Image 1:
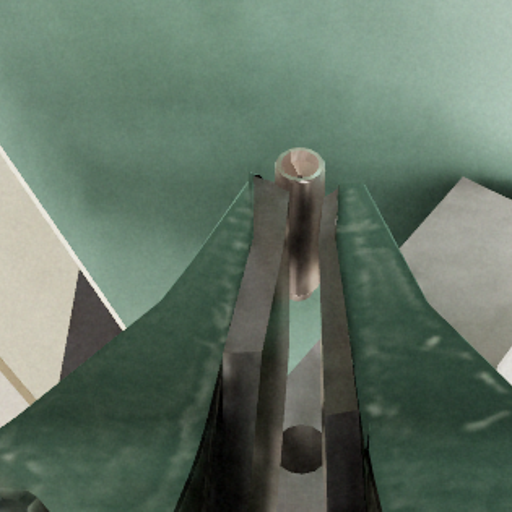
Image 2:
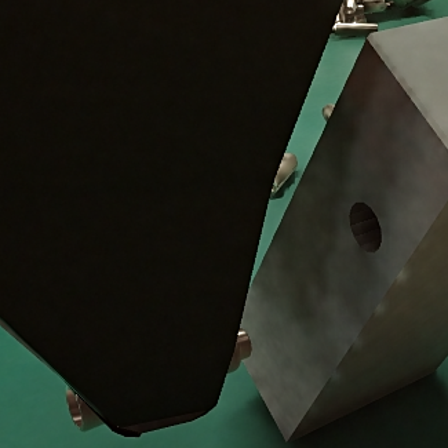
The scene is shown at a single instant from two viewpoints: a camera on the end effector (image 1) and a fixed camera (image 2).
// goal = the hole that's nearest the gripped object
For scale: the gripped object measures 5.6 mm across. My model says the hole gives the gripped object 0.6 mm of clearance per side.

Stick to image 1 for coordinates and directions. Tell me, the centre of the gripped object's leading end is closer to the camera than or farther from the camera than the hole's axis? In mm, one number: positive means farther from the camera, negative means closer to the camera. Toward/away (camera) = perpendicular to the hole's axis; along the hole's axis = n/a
9.0
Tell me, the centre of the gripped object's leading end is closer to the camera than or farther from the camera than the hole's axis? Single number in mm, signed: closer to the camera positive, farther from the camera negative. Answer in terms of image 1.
-9.0
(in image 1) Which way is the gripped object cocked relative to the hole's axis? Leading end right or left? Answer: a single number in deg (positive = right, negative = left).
-1
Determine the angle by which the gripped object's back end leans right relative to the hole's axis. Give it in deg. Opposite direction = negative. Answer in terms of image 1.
1
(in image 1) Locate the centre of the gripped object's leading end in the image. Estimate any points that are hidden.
[297, 290]
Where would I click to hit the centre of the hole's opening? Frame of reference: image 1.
[301, 449]
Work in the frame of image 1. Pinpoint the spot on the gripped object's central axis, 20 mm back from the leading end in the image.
[300, 170]
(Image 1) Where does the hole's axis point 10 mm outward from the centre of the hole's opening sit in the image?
[300, 399]
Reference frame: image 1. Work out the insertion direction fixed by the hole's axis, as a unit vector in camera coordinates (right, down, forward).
[0.02, 0.79, 0.61]
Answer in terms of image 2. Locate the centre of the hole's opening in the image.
[365, 227]
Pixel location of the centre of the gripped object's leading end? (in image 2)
[245, 341]
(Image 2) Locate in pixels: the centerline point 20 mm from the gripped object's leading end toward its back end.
[83, 404]
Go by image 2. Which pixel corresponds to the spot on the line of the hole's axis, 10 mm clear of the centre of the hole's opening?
[299, 250]
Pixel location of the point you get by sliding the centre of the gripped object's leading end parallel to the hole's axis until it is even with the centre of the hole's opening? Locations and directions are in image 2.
[369, 291]
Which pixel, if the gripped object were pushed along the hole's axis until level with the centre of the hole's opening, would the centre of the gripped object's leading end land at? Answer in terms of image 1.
[299, 386]
